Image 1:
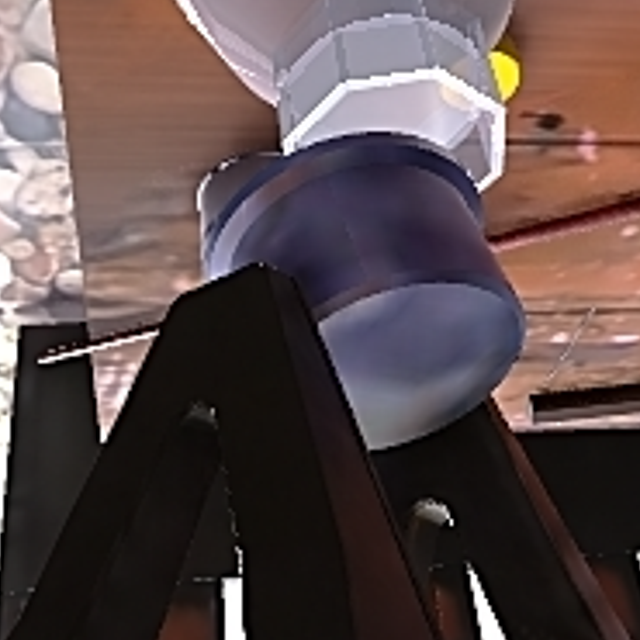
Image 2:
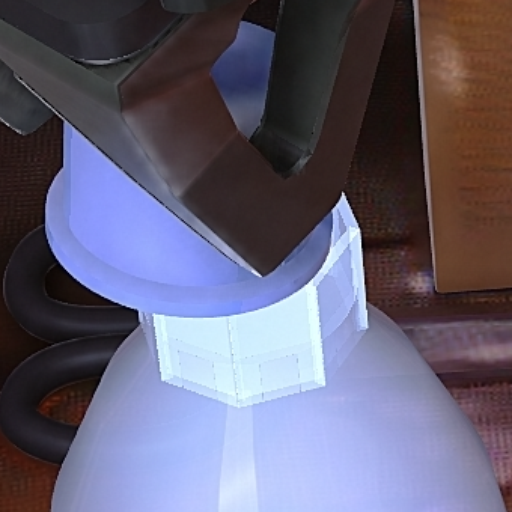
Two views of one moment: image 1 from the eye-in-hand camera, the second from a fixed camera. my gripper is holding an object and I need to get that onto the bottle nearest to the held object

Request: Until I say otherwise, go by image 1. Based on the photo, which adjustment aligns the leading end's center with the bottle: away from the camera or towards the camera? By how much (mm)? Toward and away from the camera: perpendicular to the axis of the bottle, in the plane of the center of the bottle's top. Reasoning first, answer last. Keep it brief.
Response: Image 1: leading end at (344, 242), bottle at (395, 158)
Image 2: leading end at (188, 226), bottle at (243, 226)
Let g be the gap along the axis, d the offset away from image 1's camera, and s the offset to the right in image 1
s ≈ -7.6 mm
In image 1 it looks 8.3 mm out along the axis: 0.72 g + 0.7 d + 0.03 s = 8.3
In image 2 it looks 0.8 mm out along the axis: 0.73 g - 0.66 d + 0.16 s = 0.8
Solving: g = 7.1 mm, d = 4.8 mm
Answer: towards, 4.8 mm

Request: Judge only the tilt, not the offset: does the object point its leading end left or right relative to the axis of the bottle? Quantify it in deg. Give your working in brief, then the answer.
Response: Leading end at (344, 242)
20 mm back along its center line: (396, 374)
If it were straight, that would be at (366, 385)
The difference has a component of 30.8 px right
At about 9.44 px/mm, that's 30.8 / 9.44 = 3.3 mm
Its rear end leans asin(3.3 / 20) = 9° that way, so its leading end points left
Answer: left, 9°

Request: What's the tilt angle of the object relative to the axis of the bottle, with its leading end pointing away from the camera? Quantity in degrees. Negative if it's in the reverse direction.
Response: 2
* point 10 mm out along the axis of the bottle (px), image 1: (408, 222)
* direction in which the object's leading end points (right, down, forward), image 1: [-0.25, -0.74, 0.62]
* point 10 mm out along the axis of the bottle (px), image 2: (236, 163)
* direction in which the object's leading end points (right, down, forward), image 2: [-0.07, 0.81, 0.59]
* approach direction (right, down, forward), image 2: [0.07, 0.76, 0.65]
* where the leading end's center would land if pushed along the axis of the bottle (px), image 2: (194, 270)
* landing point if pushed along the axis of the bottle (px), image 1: (338, 198)

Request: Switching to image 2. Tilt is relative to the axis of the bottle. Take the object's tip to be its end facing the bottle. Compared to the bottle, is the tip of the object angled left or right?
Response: Left.

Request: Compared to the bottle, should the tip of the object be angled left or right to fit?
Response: Right.

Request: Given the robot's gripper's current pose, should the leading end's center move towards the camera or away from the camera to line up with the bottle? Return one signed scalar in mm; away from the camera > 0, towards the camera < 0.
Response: 6.5
